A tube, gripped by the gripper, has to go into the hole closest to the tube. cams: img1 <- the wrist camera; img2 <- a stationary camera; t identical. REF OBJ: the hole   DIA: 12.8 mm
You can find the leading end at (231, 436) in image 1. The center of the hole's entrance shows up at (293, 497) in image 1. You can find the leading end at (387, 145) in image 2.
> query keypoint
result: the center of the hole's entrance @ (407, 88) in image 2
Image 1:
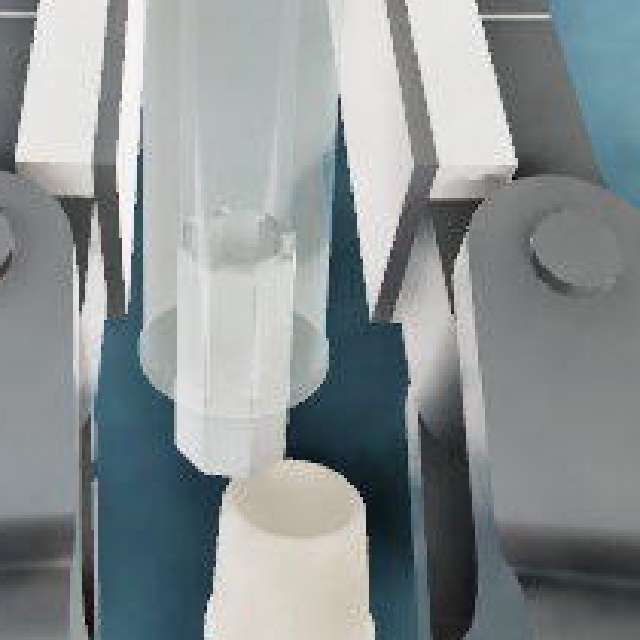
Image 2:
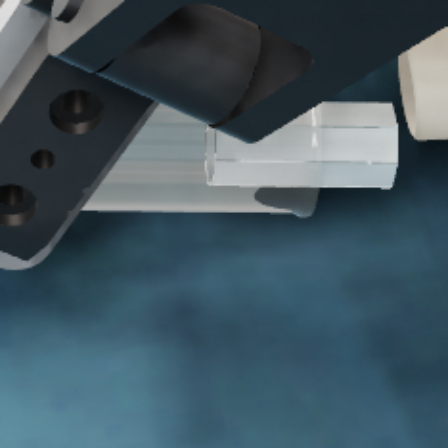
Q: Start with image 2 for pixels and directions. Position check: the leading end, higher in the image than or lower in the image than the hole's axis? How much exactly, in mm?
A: 7 mm lower

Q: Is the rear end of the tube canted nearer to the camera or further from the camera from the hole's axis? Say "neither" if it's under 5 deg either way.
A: Nearer

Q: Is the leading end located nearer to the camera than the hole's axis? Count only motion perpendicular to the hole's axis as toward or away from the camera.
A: Yes

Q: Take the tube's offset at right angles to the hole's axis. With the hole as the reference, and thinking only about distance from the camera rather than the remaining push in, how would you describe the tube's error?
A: Closer to the camera than the target
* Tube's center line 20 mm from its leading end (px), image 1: (235, 277)
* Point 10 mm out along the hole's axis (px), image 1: (296, 408)
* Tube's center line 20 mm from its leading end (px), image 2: (242, 143)
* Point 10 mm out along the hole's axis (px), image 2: (335, 97)
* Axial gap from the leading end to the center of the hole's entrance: 4 mm
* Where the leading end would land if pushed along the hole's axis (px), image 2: (416, 141)
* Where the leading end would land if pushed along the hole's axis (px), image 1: (231, 470)
